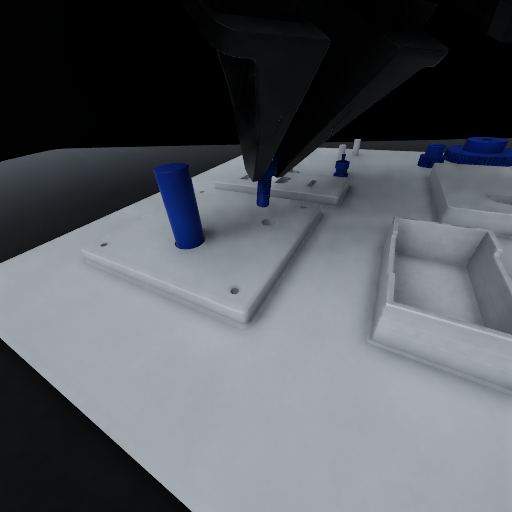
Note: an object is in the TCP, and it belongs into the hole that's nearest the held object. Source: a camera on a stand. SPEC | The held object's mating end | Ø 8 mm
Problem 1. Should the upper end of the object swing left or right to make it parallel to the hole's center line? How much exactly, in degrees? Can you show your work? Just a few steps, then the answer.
Leading end at (262, 204)
20 mm back along its center line: (265, 172)
If it were straight, that would be at (261, 171)
The difference has a component of 4.0 px right
At about 1.75 px/mm, that's 4.0 / 1.75 = 2.3 mm
Its upper end leans asin(2.3 / 20) = 7° that way, so its leading end points left
Answer: Left, 7°

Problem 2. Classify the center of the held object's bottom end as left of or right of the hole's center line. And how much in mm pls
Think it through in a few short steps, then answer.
Leading end at (262, 204), hole at (268, 221)
Gap along the axis ≈ 10.0 mm
Pushed straight in, it lands at (263, 218)
Its miss has a component of 5.5 px left
Scale that way ≈ 1.55 px/mm
Offset = 5.5 / 1.55 = 3.5 mm
Answer: Left, 3.5 mm

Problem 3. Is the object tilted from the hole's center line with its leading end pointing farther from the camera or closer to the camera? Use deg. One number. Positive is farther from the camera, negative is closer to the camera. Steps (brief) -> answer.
If it were straight, the object would be seen about 67° from end-on
It's seen about 60° from end-on
Its upper end leans 67 - 60 = 7° closer to the camera, so its leading end points farther from the camera
Answer: 7

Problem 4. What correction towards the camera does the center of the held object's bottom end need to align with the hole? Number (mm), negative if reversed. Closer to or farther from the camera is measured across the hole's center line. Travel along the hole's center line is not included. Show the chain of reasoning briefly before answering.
Leading end at (262, 204), hole at (268, 221)
Gap along the axis ≈ 10.0 mm
Pushed straight in, it lands at (263, 218)
Its miss has a component of 3.7 px farther from the camera
Scale that way ≈ 0.71 px/mm
Offset = 3.7 / 0.71 = 5.2 mm
Answer: 5.2

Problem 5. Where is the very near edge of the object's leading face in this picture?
(262, 207)

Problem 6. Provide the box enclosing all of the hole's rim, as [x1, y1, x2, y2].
[261, 218, 275, 225]

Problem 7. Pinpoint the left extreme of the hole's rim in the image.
(261, 222)

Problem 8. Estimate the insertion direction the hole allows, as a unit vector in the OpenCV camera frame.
[0.06, 0.81, 0.59]

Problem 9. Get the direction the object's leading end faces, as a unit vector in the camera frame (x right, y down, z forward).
[-0.06, 0.73, 0.68]

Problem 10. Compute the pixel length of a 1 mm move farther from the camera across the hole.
0.7

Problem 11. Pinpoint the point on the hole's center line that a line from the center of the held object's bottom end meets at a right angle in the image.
(268, 207)

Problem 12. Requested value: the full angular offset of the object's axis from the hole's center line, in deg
10°
